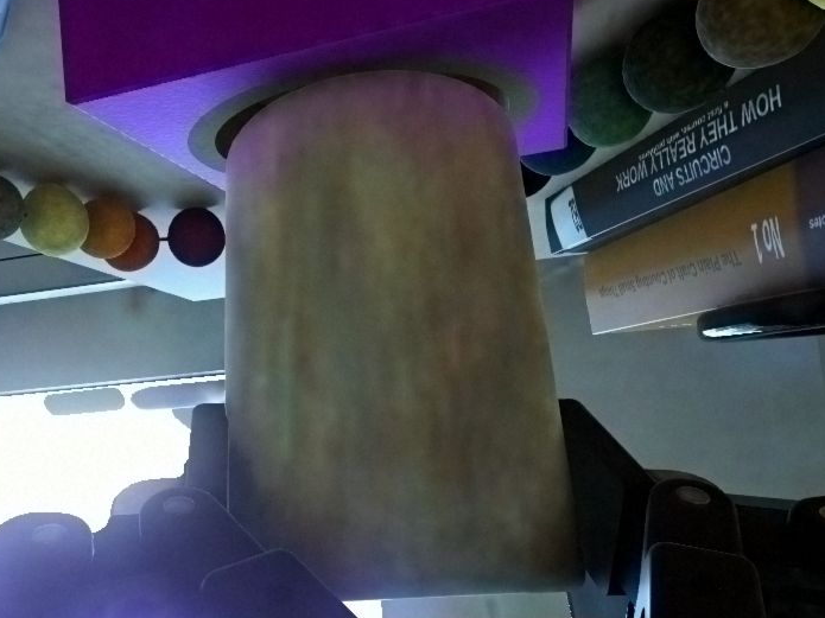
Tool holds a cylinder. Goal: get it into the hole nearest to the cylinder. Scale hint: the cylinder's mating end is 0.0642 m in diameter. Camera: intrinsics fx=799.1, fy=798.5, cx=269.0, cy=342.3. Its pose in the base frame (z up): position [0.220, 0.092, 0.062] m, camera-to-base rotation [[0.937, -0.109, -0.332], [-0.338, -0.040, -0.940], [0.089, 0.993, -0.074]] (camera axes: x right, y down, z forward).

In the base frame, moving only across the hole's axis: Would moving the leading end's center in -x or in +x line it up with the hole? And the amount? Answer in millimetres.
2.7 mm -x

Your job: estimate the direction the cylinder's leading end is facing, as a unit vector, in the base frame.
[-0.04, -0.27, -0.96]

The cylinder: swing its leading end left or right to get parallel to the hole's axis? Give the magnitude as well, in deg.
1° left

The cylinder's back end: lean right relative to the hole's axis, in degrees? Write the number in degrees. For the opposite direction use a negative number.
-1

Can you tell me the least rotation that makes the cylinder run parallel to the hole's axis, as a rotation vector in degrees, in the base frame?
[15, -2, 0]

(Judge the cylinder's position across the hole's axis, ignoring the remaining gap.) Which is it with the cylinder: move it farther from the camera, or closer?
Move it farther from the camera, 7.5 mm.

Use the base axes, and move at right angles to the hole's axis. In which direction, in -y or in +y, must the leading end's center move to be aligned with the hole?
-y

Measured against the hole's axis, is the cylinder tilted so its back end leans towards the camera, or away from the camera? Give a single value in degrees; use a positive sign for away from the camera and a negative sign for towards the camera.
-16

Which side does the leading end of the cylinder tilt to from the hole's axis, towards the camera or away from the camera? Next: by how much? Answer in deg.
16° away
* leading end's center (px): (367,158)
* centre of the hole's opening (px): (359,132)
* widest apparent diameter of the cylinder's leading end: 287 px
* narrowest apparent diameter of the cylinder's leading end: 157 px
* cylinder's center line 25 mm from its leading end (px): (376,260)
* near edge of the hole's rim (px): (353,75)
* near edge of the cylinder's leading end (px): (359,67)
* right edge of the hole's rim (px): (509,112)
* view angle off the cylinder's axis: 58°
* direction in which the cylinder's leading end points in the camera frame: [-0.03, -0.94, 0.34]
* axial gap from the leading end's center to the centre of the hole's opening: 8.6 mm
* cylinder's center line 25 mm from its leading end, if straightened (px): (378,269)
